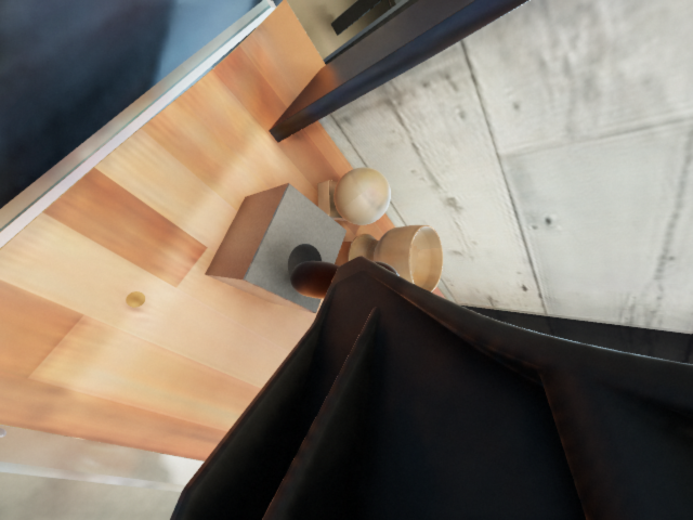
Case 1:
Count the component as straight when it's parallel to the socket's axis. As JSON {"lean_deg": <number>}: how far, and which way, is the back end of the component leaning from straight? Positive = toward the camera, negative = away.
{"lean_deg": 13}

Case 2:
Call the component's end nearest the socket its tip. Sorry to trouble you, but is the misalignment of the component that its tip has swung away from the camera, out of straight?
Yes

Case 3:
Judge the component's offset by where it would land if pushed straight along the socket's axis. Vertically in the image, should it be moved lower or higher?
Higher

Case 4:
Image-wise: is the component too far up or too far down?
Too far down

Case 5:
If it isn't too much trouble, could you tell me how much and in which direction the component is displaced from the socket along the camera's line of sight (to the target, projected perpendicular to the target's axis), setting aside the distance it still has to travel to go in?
3.1 mm toward the camera
